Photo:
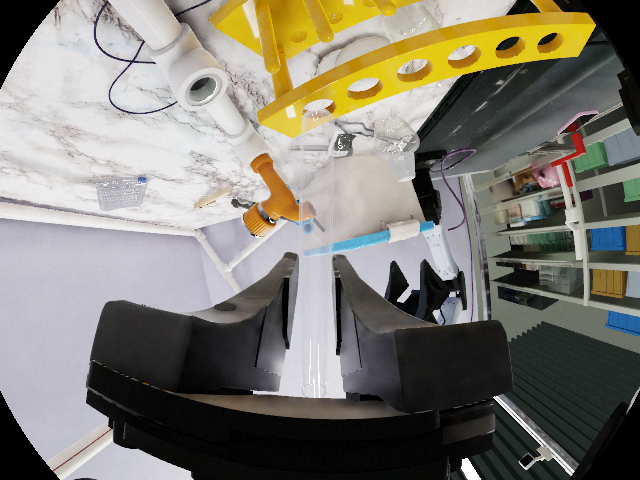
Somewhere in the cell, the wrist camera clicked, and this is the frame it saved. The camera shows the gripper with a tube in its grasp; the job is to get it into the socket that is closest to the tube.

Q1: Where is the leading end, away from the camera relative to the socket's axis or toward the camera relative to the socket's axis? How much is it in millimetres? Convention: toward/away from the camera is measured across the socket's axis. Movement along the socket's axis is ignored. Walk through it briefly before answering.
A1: Leading end at (318, 108), socket at (319, 109)
Gap along the axis ≈ 4.7 mm
Pushed straight in, it lands at (316, 102)
Its miss has a component of 7.7 px toward the camera
Scale that way ≈ 0.85 px/mm
Offset = 7.7 / 0.85 = 9.1 mm
Final answer: Toward, 9.1 mm

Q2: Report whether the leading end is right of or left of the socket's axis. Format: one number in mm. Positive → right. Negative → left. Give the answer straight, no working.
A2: -0.5

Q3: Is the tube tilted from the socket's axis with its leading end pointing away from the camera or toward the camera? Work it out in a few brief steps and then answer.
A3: If it were straight, the tube would be seen about 58° from end-on
It's seen about 70° from end-on
Its back end leans 70 - 58 = 12° away from the camera, so its leading end points toward the camera
Final answer: Toward

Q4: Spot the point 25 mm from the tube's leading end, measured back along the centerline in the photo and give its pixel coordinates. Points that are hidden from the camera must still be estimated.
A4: (317, 148)

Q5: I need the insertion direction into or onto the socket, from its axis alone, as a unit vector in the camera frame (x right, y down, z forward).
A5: [-0.21, -0.98, 0.04]

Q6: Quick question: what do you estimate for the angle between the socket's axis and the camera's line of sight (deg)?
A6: 58°

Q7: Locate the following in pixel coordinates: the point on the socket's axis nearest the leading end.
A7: (320, 115)

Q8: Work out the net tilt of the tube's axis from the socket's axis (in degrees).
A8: 19°
